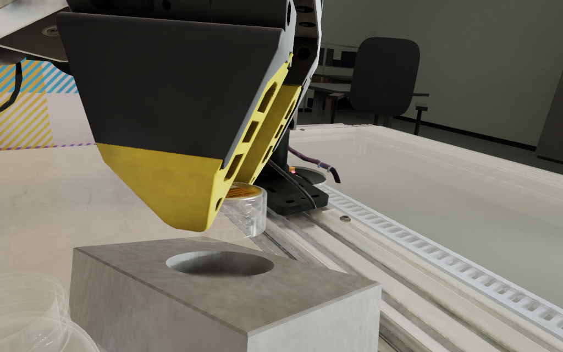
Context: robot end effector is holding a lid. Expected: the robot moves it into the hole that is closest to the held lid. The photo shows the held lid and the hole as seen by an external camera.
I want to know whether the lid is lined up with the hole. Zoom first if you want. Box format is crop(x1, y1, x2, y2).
crop(100, 90, 330, 320)
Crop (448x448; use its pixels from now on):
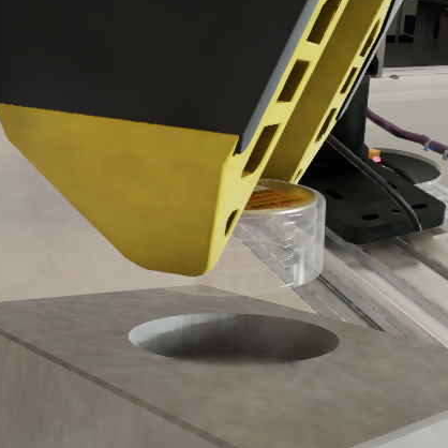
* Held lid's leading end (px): (229,263)
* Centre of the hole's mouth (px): (236,335)
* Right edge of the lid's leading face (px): (322,264)
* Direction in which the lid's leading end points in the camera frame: [-0.06, 0.99, 0.16]
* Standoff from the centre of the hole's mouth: 14.5 mm
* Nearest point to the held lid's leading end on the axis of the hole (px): (241,264)
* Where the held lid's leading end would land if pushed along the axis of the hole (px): (224,334)

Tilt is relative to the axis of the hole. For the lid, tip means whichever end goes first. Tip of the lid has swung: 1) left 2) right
2

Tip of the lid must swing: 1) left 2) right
1

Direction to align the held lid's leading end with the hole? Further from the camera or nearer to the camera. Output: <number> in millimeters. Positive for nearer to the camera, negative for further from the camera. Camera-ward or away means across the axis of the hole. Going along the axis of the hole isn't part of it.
0.4

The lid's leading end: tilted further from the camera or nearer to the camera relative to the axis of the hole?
Further

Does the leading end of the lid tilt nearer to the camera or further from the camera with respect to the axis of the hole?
Further
